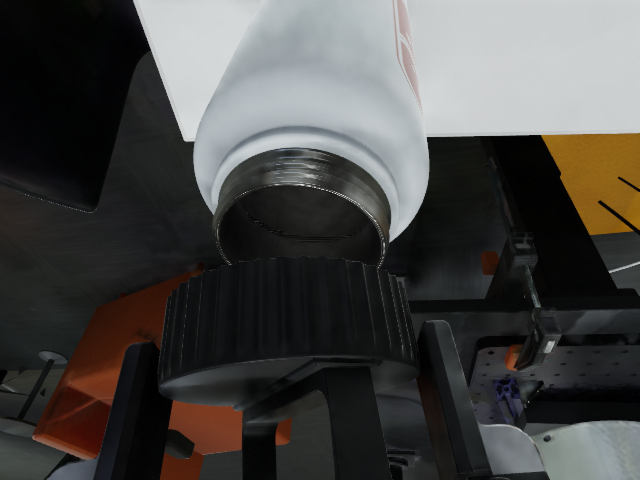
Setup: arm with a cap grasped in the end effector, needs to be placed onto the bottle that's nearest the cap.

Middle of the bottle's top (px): (299, 249)
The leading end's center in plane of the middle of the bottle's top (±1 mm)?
No
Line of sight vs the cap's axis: 70°
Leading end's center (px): (288, 305)
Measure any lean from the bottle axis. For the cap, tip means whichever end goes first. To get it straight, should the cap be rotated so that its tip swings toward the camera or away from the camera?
Away from the camera
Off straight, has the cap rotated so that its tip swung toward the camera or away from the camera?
Toward the camera
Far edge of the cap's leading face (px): (280, 338)
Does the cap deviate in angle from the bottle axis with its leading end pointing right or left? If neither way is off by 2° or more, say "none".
Left
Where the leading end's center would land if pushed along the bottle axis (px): (297, 248)
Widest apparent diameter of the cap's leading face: 239 px
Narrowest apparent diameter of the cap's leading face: 84 px
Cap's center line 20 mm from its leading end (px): (291, 375)
